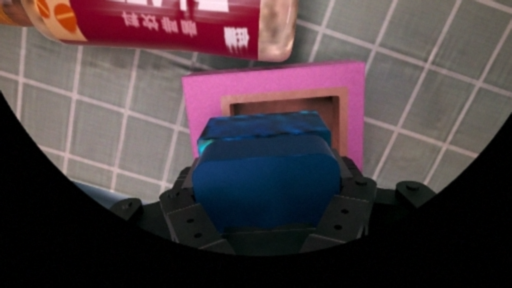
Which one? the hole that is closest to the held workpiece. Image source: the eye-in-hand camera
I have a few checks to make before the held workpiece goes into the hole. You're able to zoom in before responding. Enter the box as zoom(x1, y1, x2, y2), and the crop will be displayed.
zoom(140, 8, 420, 288)
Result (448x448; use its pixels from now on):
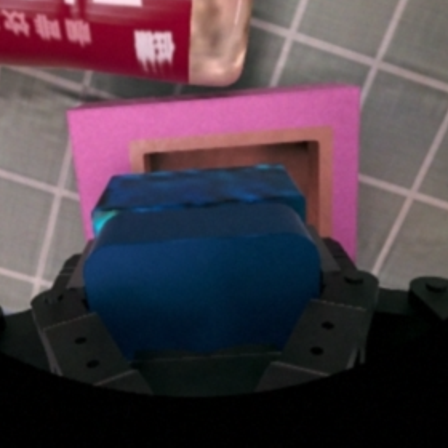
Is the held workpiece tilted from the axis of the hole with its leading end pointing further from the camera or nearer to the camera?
nearer
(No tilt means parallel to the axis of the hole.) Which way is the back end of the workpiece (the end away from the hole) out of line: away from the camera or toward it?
Away from the camera
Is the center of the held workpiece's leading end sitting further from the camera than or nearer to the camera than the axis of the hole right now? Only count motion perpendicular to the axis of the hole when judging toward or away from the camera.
further
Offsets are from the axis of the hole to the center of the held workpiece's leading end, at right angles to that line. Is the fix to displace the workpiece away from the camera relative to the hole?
No
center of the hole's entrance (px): (234, 229)
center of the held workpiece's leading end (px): (201, 248)
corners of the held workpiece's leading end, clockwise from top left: (110, 175), (283, 163), (284, 314), (129, 323)
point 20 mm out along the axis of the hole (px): (238, 248)
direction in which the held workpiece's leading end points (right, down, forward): [0.01, -0.35, 0.94]
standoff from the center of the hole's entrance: 6.9 mm
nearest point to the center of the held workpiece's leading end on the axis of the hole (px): (235, 235)
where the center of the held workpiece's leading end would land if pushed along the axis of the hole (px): (201, 241)
